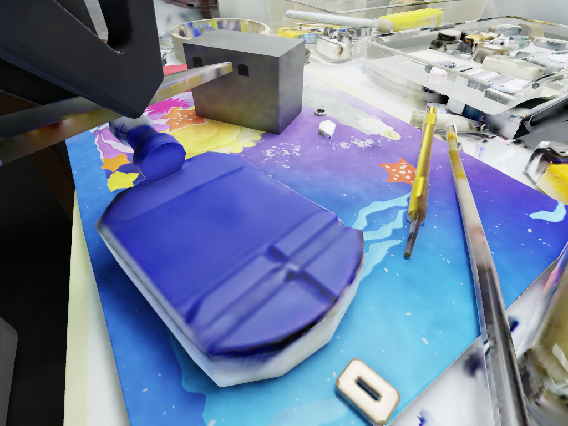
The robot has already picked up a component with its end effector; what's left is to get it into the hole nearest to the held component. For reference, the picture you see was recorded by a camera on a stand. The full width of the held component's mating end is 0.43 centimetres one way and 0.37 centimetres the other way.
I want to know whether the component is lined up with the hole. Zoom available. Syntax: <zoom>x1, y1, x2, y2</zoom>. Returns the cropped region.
<zoom>170, 10, 270, 110</zoom>
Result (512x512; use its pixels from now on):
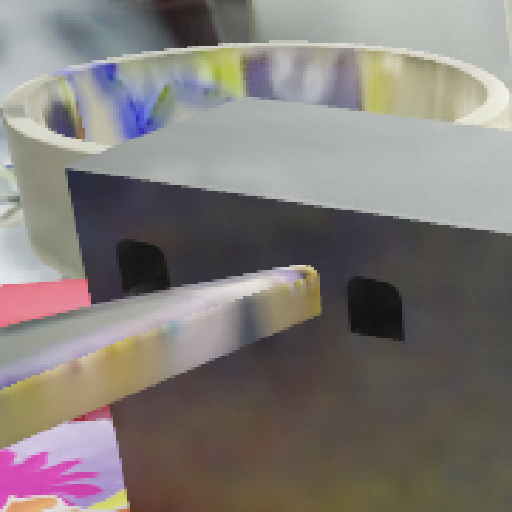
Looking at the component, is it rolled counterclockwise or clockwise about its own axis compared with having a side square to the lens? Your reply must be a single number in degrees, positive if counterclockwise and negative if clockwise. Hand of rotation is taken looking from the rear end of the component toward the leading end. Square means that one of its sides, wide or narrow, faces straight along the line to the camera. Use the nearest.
-18
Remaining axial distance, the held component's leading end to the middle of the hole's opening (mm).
11.0 mm
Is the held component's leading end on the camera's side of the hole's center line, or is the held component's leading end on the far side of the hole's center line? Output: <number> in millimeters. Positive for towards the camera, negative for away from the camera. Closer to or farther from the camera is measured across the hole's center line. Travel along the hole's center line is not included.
3.1
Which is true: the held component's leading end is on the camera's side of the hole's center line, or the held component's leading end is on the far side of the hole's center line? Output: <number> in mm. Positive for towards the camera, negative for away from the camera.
3.1
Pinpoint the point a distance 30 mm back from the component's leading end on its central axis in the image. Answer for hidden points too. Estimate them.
(107, 351)
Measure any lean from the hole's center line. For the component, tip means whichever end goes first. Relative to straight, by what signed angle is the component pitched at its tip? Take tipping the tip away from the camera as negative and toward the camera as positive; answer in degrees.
-10°
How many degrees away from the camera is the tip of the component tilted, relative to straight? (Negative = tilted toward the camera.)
10°
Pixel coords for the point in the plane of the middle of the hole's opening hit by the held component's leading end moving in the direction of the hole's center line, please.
(378, 248)
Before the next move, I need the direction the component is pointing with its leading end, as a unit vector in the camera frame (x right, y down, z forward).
[0.30, -0.52, 0.80]
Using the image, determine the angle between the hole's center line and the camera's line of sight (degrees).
35°
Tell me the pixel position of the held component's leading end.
(310, 286)
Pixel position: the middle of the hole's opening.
(374, 308)
